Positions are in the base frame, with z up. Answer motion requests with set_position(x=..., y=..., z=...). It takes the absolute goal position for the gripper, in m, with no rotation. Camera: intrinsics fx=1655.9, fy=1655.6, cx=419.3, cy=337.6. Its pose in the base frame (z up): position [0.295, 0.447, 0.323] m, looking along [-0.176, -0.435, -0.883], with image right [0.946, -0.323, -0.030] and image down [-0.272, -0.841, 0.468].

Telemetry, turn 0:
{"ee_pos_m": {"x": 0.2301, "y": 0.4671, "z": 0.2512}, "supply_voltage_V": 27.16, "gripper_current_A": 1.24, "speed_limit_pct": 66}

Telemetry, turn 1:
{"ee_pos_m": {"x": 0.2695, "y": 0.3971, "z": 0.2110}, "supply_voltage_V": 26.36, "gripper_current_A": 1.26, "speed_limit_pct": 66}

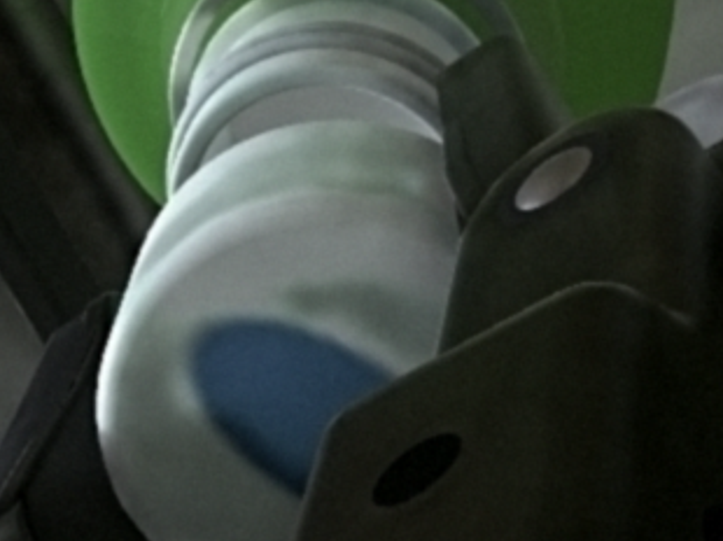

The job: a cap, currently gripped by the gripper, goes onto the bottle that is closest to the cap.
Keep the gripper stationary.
set_position(x=0.2695, y=0.3971, z=0.2110)
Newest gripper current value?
1.26 A
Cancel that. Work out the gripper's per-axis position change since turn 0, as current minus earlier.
{"x": 0.0394, "y": -0.0700, "z": -0.0402}
